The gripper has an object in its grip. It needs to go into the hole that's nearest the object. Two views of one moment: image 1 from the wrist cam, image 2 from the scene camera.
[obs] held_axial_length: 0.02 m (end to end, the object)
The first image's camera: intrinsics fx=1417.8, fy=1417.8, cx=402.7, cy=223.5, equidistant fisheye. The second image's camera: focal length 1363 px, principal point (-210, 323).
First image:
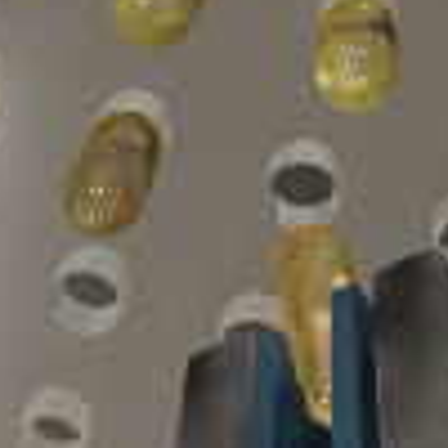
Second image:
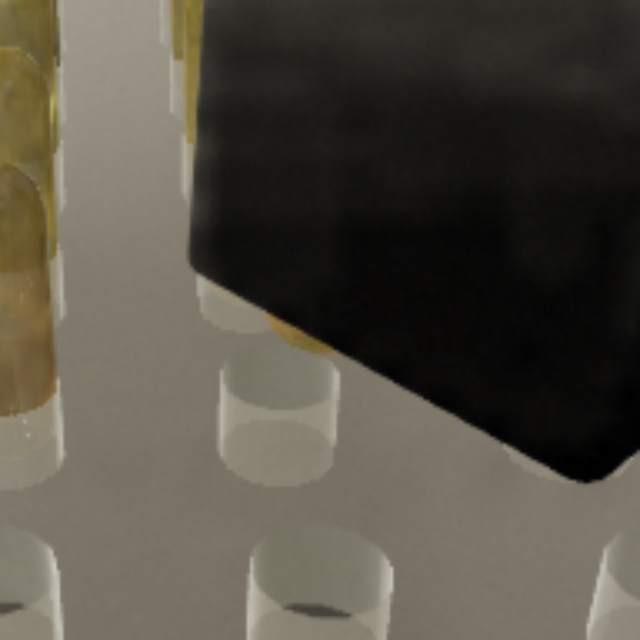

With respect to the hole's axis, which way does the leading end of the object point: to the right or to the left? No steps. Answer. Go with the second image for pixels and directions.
Left

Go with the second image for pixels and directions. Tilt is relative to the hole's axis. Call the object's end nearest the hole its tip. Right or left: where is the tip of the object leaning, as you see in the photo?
left

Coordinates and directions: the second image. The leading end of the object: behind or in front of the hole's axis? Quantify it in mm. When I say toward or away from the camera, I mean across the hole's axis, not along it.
In front, 1 mm

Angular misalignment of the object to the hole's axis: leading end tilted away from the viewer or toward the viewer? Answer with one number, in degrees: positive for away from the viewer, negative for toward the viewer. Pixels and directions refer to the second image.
14

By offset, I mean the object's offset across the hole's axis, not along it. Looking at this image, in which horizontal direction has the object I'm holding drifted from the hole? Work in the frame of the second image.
To the right.

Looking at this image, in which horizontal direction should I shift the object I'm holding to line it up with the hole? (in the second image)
To the left.
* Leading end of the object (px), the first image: (304, 235)
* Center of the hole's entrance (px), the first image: (301, 197)
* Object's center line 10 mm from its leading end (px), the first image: (325, 325)
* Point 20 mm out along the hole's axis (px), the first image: (290, 305)
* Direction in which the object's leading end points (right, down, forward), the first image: [-0.21, -0.69, 0.69]
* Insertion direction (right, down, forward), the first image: [-0.03, -0.40, 0.92]
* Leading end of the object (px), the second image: (301, 332)
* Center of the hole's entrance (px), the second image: (279, 375)
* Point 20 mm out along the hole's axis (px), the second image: (294, 42)
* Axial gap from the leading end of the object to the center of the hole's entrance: 4 mm
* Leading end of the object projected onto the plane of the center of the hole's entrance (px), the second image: (298, 391)
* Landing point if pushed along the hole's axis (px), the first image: (305, 216)

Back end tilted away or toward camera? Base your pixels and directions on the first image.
away

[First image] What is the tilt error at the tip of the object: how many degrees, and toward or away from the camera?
20° toward the camera
